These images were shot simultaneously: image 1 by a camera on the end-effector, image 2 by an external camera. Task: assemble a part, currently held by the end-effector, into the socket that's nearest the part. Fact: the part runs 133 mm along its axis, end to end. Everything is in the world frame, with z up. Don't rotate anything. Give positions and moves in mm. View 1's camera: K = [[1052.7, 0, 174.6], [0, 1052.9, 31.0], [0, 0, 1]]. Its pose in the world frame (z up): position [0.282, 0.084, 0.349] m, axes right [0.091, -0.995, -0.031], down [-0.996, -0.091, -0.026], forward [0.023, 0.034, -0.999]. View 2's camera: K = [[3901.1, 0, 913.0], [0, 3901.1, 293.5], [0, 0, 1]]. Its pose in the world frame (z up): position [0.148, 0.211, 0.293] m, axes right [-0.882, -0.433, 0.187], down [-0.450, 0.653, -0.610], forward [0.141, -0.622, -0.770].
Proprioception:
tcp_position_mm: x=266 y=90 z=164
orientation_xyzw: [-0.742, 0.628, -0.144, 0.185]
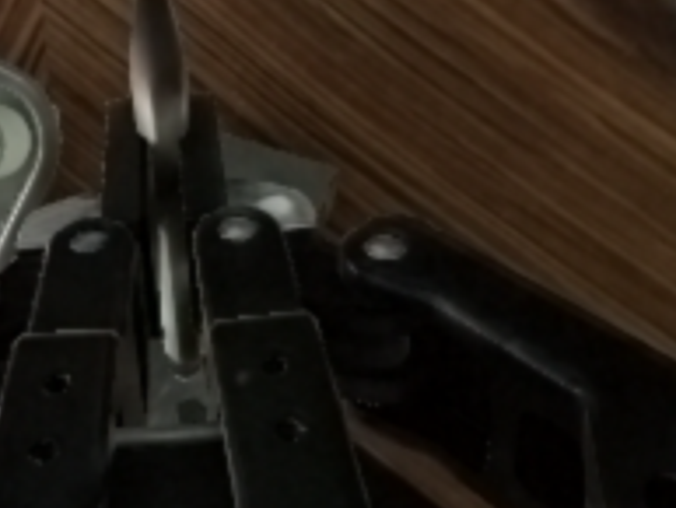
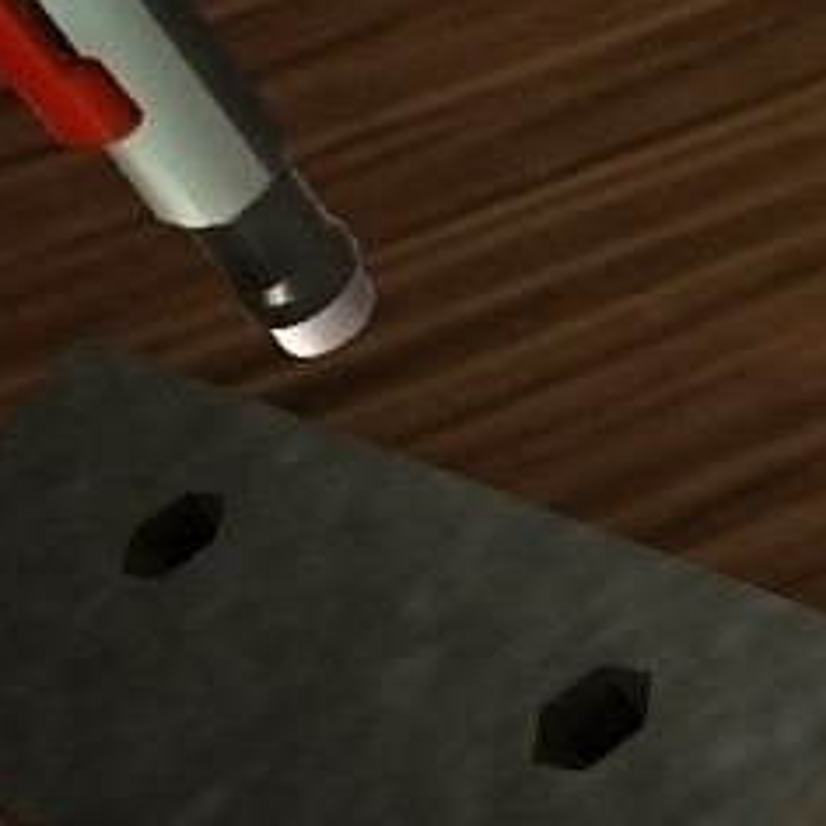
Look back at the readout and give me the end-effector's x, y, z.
x=266 y=90 z=164
